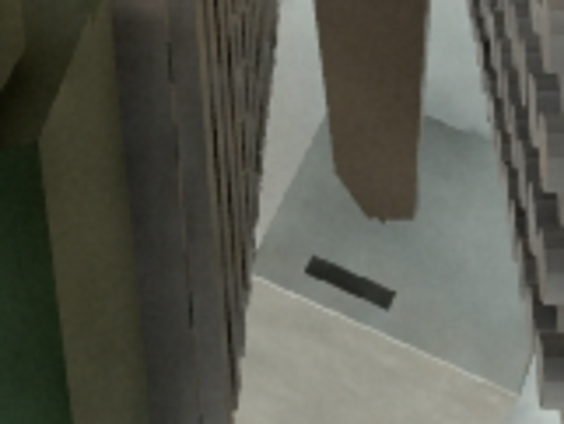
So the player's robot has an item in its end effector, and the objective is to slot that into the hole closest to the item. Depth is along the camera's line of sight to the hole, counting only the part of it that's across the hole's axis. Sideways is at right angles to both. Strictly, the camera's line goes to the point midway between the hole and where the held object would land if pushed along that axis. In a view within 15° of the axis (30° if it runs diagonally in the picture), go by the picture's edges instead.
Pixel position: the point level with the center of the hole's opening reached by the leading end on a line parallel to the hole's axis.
(345, 285)

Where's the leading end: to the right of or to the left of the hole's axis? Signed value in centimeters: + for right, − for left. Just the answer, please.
-0.04

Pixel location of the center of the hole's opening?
(350, 282)

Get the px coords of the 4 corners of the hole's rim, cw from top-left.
(311, 253), (396, 292), (388, 311), (303, 272)

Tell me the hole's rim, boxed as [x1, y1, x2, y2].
[303, 253, 396, 311]

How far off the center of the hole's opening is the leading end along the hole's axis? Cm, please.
1.62 cm

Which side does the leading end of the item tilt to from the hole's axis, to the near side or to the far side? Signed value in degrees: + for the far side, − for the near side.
15

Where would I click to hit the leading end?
(376, 215)

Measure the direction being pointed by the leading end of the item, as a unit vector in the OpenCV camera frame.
[0.03, 0.51, 0.86]

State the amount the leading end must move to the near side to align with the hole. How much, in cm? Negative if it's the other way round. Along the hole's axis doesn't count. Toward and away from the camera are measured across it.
-0.07

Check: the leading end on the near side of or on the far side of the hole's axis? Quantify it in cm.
near side, 0.07 cm

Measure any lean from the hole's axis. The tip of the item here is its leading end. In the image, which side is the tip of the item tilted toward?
Right

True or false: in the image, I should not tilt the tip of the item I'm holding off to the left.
False
